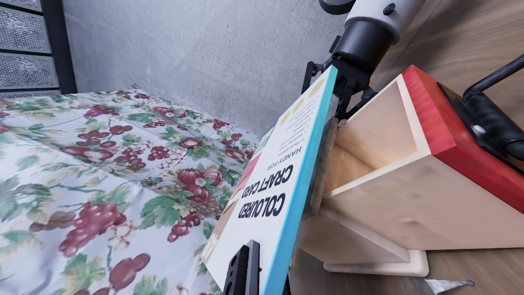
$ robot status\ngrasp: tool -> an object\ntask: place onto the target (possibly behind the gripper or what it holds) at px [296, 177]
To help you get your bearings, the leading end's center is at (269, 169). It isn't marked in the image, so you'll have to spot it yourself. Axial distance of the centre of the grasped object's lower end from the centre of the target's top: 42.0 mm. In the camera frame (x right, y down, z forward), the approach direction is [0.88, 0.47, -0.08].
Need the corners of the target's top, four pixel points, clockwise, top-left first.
(333, 114), (307, 208), (263, 234), (292, 165)
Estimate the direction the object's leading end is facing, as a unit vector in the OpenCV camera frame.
[0.82, 0.55, 0.18]
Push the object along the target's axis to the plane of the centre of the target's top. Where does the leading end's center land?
(294, 182)
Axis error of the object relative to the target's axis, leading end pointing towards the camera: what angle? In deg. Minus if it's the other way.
-15
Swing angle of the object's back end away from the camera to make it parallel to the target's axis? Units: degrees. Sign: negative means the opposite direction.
15
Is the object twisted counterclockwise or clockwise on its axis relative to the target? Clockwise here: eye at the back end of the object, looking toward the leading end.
Clockwise
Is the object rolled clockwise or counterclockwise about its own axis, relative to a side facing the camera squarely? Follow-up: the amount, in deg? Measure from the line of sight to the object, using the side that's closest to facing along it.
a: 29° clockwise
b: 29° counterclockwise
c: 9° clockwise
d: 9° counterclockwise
b
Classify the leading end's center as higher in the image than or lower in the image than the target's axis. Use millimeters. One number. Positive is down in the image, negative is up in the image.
8.2
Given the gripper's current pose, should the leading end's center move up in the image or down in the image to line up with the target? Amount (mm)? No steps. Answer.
Up, 8.2 mm
